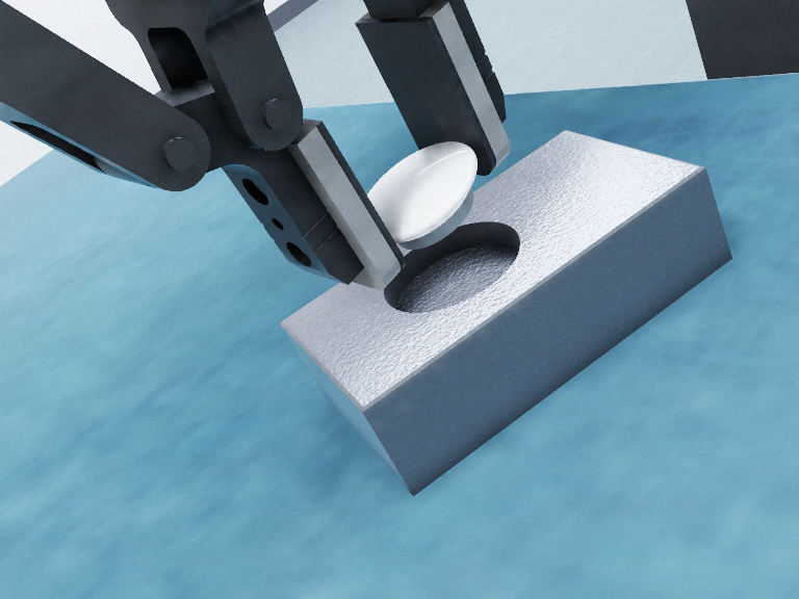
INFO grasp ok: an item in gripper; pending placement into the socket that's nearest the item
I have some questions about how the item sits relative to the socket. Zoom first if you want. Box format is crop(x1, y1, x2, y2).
crop(330, 90, 660, 420)
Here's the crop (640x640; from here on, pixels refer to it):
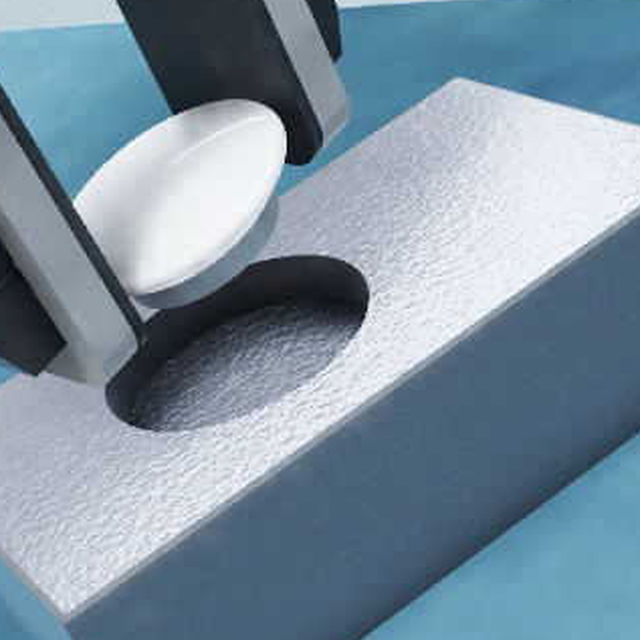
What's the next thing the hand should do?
Swing the item's rear end 10° right and 5° to the far side, pivoting on its bottom. Move the item 5.5 mm to the far side. Then guide it straight in.
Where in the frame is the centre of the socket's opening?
[234, 339]
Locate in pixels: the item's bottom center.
[202, 243]
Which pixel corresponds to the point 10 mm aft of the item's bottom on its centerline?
[152, 177]
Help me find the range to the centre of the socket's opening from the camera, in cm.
20.6 cm
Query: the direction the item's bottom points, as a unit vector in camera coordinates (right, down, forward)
[0.54, 0.64, 0.55]
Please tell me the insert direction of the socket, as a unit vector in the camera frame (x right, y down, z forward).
[0.41, 0.77, 0.49]
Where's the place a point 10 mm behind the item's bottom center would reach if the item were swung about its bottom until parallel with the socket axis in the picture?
[165, 166]
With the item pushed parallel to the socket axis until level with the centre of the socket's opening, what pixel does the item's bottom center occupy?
[255, 354]
